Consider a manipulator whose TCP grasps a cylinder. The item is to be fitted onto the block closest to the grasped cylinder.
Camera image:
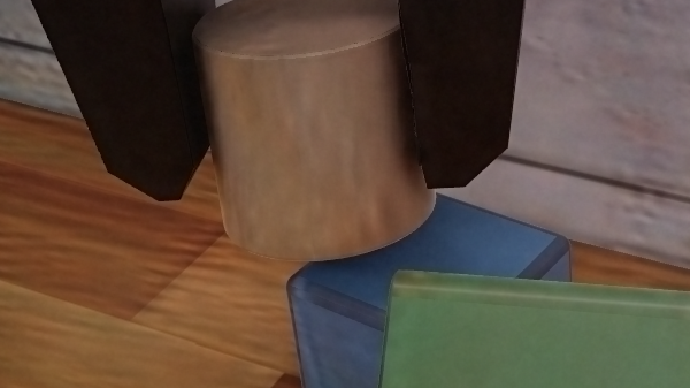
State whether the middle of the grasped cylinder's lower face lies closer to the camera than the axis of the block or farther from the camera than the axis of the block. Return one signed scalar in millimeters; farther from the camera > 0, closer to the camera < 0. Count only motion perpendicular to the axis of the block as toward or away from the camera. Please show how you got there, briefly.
Leading end at [331, 211], block at [428, 256]
Gap along the axis ≈ 8.2 mm
Pushed straight on, it lands at [337, 259]
Its miss has a component of 8.4 px farther from the camera
Scale that way ≈ 4.23 px/mm
Offset = 8.4 / 4.23 = 2.0 mm
Answer: 2.0
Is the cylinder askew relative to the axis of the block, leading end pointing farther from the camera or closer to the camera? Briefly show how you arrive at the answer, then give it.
If it were straight, the cylinder would be seen about 56° from end-on
It's seen about 64° from end-on
Its upper end leans 64 - 56 = 8° farther from the camera, so its leading end points closer to the camera
Answer: closer
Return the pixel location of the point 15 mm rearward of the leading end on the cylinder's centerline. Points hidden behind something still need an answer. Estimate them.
[317, 112]
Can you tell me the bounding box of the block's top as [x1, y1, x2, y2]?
[281, 178, 572, 349]
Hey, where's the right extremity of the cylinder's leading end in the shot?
[436, 198]
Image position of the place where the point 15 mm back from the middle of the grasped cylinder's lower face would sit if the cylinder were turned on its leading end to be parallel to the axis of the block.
[318, 119]
